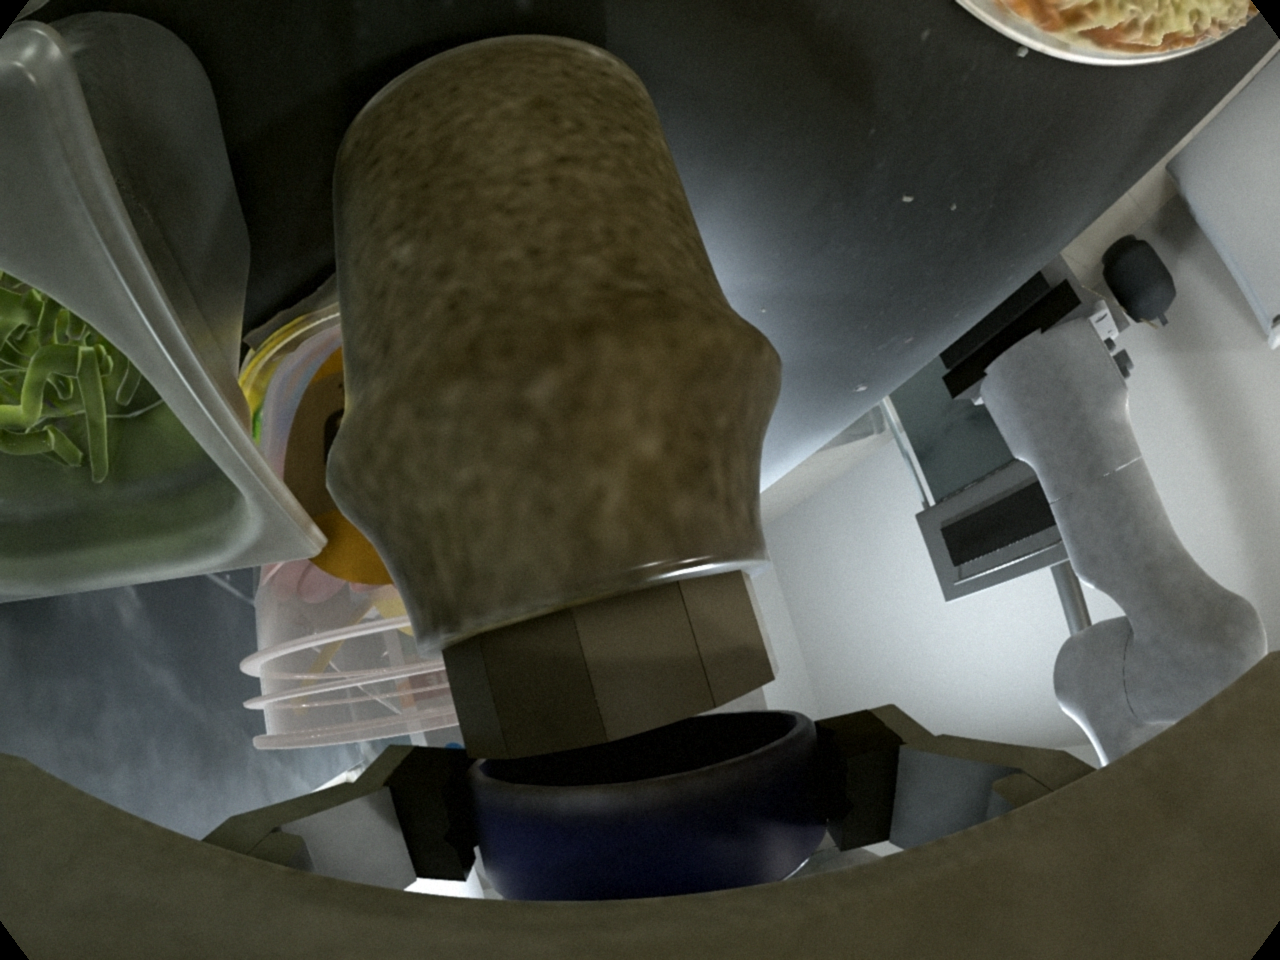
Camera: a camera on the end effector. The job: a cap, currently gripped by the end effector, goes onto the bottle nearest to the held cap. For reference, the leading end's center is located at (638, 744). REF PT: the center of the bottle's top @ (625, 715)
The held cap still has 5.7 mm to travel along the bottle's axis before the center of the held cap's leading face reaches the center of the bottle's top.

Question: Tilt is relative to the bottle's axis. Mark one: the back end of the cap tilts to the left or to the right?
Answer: left
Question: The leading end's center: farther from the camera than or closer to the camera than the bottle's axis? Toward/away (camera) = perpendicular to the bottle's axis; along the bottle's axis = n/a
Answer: farther
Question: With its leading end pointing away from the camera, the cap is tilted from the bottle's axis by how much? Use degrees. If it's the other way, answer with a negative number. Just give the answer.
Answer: -1
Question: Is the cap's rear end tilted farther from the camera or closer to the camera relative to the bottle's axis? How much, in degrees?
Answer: farther, 1°
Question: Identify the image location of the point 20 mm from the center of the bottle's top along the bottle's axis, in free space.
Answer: (660, 828)
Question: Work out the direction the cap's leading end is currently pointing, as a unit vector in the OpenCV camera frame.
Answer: [-0.15, -0.94, 0.31]
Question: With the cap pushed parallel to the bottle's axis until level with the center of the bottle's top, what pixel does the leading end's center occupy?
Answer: (629, 712)
